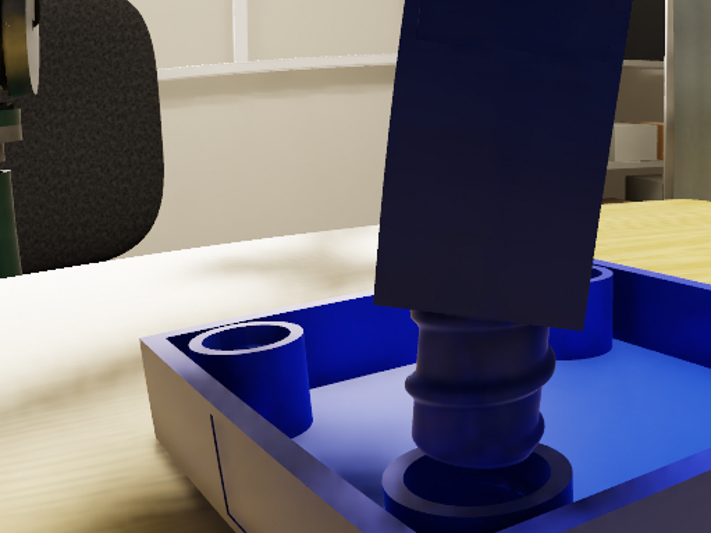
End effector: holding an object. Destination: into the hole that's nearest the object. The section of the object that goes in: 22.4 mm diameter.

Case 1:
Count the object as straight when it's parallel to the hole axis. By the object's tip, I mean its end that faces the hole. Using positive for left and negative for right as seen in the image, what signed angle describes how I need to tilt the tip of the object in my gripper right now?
-8°
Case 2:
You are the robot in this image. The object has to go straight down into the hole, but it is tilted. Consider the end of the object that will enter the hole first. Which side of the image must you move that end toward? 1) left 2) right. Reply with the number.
2
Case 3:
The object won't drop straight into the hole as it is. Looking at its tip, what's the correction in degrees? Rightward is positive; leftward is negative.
+8°
